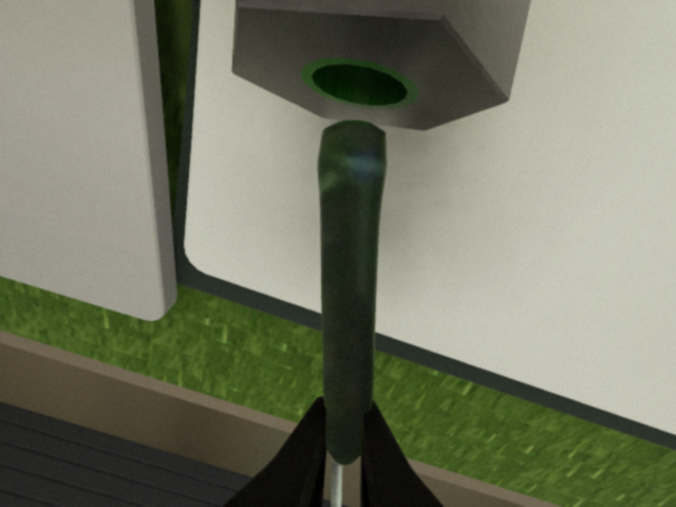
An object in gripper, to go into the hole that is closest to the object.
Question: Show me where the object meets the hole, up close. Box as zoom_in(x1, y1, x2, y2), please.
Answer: zoom_in(180, 0, 560, 380)
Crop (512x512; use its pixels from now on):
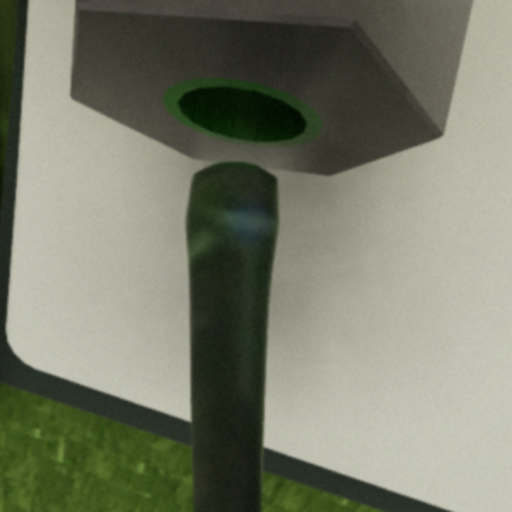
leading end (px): [233, 167]
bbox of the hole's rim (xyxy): [179, 86, 306, 141]
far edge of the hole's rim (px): [238, 139]
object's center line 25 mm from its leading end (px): [230, 306]
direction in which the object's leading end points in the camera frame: [0.02, -0.99, -0.13]
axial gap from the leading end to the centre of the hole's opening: 6.7 mm
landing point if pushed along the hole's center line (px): [240, 129]
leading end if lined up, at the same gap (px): [234, 158]
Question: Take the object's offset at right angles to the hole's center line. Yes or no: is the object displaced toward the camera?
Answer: No
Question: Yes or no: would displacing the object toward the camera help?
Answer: Yes
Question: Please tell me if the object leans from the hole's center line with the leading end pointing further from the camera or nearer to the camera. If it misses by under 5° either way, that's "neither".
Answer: neither
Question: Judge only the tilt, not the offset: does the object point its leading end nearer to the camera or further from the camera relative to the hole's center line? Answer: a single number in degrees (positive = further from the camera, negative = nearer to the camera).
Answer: -2
